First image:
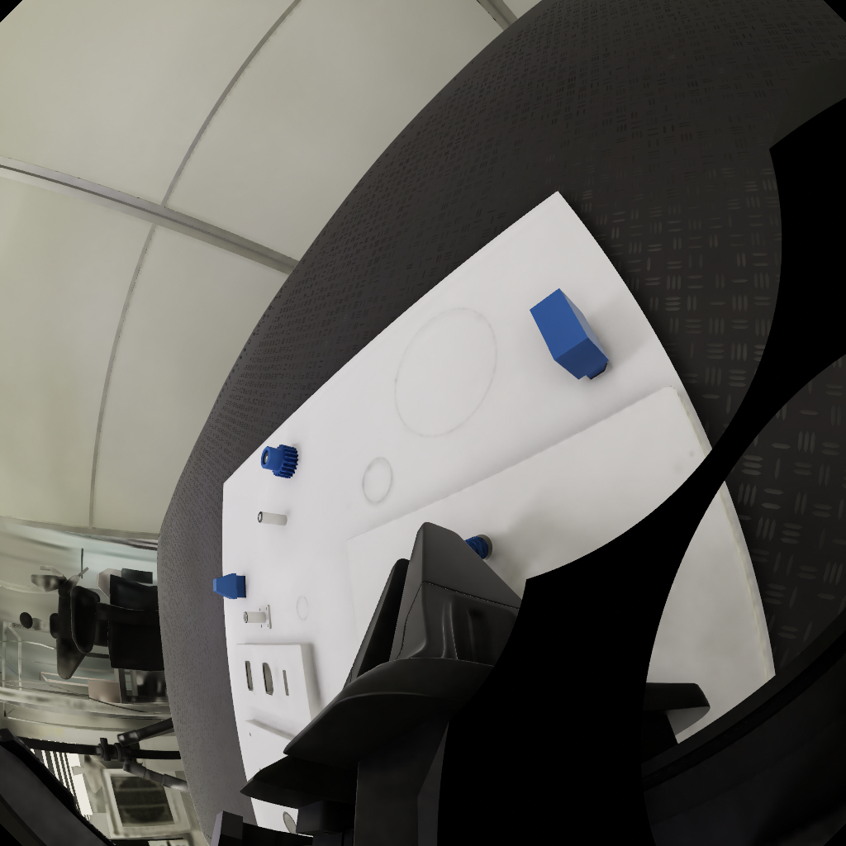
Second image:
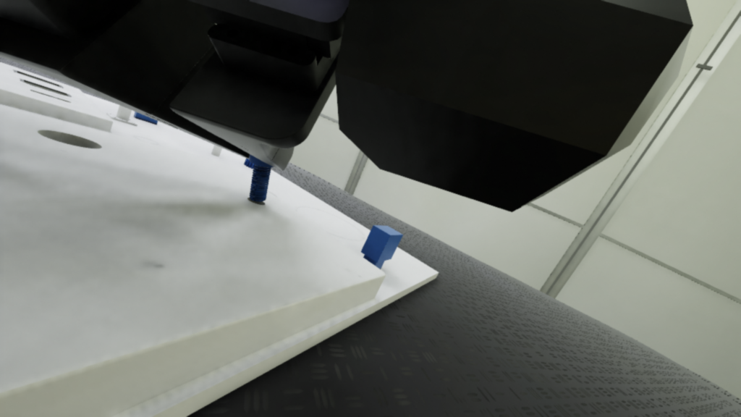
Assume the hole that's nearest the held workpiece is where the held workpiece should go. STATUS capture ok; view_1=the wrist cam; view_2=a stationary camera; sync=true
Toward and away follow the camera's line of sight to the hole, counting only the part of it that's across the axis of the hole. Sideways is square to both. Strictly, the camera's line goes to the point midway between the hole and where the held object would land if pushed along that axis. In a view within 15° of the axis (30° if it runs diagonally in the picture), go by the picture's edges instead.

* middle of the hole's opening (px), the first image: (480,548)
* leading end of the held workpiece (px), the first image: (477,548)
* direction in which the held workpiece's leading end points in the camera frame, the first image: [0.60, 0.02, 0.80]
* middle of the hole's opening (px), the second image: (256,201)
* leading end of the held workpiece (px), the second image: (257,198)
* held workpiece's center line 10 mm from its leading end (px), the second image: (260,180)
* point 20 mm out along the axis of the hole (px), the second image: (270,166)
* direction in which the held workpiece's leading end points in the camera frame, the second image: [-0.31, 0.87, 0.38]
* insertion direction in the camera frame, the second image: [-0.42, 0.90, 0.13]
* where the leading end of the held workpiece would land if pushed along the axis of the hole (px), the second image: (256,201)
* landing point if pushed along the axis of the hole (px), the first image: (480,548)

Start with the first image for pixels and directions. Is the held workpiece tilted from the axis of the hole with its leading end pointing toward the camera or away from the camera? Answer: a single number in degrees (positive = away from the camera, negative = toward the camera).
7

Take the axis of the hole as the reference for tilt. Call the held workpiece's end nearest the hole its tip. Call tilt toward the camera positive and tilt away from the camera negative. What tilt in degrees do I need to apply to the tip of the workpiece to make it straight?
+7°
